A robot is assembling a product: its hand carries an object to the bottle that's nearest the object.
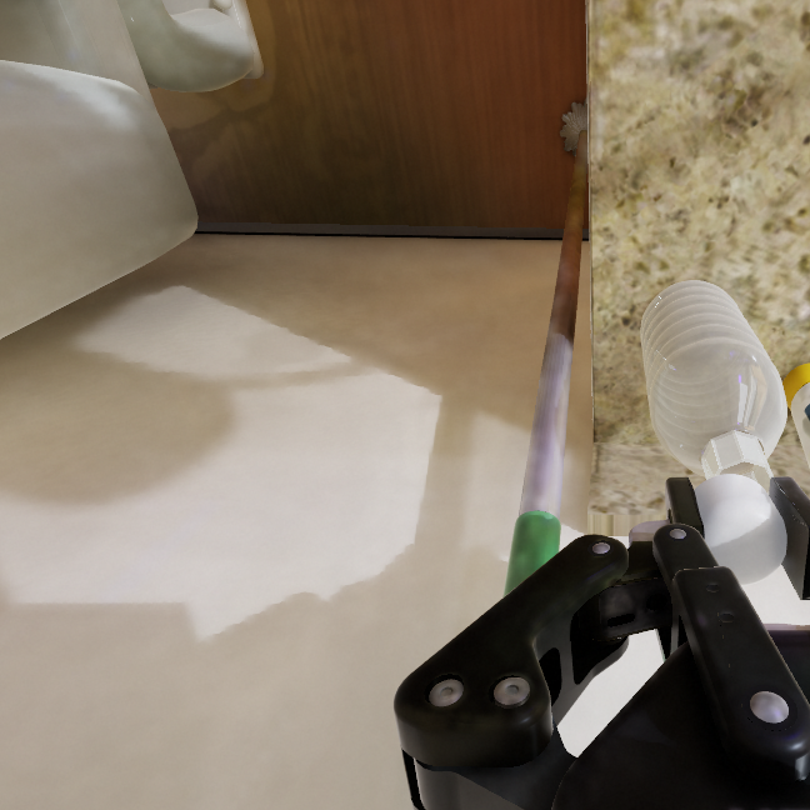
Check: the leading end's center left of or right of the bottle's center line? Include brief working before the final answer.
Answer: Leading end at (728, 514), bottle at (742, 486)
Gap along the axis ≈ 12.9 mm
Pushed straight on, it lands at (721, 490)
Its miss has a component of 21.4 px left
Scale that way ≈ 2.95 px/mm
Offset = 21.4 / 2.95 = 7.3 mm
Final answer: left
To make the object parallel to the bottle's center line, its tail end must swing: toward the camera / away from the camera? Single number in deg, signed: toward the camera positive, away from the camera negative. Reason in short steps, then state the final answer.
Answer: If it were straight, the object would be seen about 41° from end-on
It's seen about 27° from end-on
Its tail end leans 41 - 27 = 14° toward the camera, so its leading end points away from the camera
Final answer: -14
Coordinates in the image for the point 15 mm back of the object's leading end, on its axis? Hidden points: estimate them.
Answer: (737, 536)
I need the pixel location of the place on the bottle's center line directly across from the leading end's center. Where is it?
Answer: (750, 510)
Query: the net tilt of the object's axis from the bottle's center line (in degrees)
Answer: 16°
